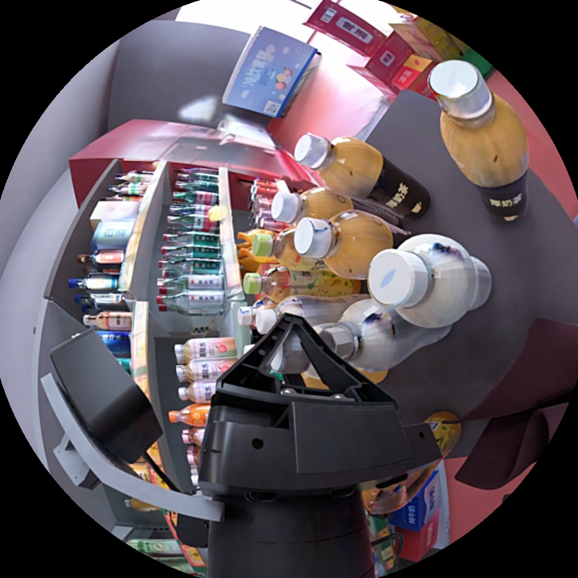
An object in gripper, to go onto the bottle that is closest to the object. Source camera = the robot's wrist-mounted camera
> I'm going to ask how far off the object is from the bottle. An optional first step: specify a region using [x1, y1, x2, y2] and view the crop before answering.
[260, 310, 370, 420]
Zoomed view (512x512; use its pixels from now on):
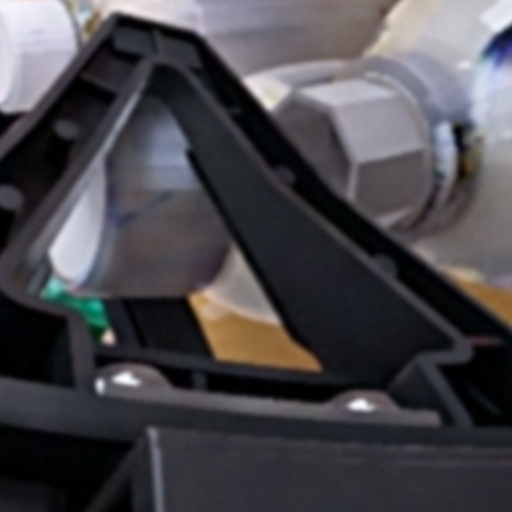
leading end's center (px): x=192, y=186
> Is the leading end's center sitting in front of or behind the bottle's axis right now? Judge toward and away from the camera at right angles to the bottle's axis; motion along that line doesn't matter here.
in front
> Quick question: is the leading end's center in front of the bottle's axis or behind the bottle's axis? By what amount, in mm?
in front, 4 mm
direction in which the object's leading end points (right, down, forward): [0.93, 0.12, 0.36]
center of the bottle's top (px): x=303, y=167
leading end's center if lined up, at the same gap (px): x=178, y=189
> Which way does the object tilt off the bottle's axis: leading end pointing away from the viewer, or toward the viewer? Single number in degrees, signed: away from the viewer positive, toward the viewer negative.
-6
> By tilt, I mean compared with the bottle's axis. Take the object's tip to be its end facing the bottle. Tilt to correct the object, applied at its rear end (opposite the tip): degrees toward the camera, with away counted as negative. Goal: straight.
6°
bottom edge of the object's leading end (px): x=195, y=295
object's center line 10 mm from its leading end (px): x=126, y=185
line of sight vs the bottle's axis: 51°
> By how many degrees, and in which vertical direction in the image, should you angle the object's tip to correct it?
9° up
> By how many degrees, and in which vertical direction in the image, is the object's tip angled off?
9° down
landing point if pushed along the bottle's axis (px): x=319, y=163
